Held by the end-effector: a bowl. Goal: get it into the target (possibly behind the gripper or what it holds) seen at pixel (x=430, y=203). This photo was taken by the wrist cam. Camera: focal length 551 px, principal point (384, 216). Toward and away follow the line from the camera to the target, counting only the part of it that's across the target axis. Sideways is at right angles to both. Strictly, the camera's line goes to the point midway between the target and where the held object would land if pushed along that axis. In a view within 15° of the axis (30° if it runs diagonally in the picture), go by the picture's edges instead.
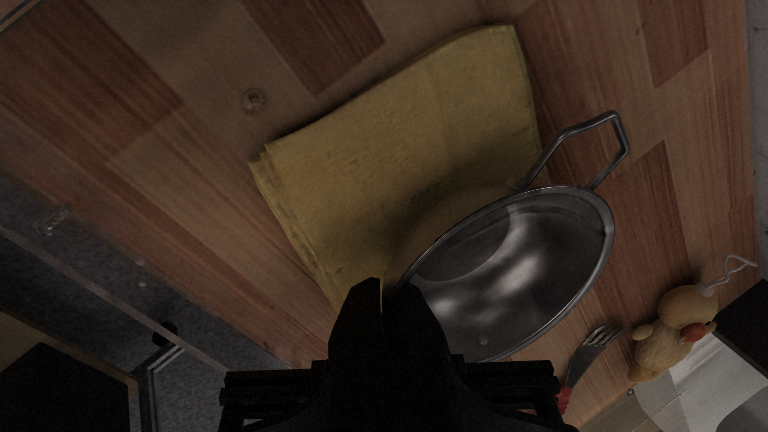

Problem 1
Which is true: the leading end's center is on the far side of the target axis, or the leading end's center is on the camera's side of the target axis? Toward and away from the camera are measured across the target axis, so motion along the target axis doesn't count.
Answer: far side
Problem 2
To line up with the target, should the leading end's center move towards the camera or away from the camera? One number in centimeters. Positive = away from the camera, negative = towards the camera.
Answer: -2.17
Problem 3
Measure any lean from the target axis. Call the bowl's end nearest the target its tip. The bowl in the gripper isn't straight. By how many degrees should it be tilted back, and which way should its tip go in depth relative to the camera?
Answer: 6.7°, tip away from the camera
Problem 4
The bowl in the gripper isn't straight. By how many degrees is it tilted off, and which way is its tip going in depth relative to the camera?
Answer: 6.7°, tip toward the camera
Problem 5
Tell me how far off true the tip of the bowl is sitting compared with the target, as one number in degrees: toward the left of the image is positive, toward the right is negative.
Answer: -4.7°
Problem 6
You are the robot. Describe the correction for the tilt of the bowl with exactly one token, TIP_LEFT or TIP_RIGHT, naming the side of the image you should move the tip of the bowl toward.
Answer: TIP_LEFT
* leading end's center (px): (460, 240)
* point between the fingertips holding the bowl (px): (383, 304)
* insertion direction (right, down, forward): [-0.39, -0.52, 0.76]
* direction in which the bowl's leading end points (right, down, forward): [-0.39, -0.63, 0.67]
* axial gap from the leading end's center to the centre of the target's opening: 0.53 cm
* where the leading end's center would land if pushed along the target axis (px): (454, 233)
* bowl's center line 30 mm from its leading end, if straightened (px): (501, 286)
